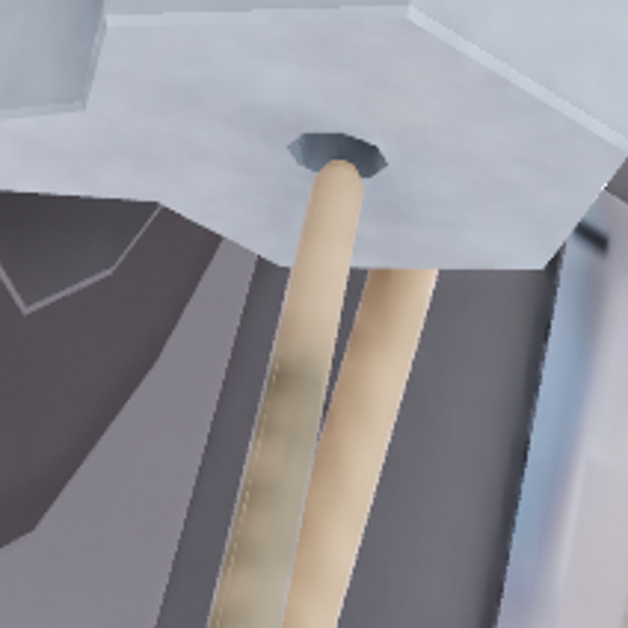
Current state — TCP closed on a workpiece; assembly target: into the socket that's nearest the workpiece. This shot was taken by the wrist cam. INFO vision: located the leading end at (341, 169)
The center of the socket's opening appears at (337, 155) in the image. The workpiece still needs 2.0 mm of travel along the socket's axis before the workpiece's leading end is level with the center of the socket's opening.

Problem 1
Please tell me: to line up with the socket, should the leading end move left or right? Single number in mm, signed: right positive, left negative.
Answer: -0.4
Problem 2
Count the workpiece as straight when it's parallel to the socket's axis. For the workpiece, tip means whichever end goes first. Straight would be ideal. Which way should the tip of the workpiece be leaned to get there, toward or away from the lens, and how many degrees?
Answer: Toward the lens, 8°
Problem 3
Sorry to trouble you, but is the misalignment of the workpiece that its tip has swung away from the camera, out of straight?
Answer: Yes
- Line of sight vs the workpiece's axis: 56°
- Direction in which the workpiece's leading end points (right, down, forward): [0.21, -0.91, 0.35]
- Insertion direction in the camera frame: [0.20, -0.96, 0.21]
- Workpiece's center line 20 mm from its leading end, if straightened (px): (282, 473)
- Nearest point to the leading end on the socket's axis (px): (331, 185)
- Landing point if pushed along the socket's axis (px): (347, 139)
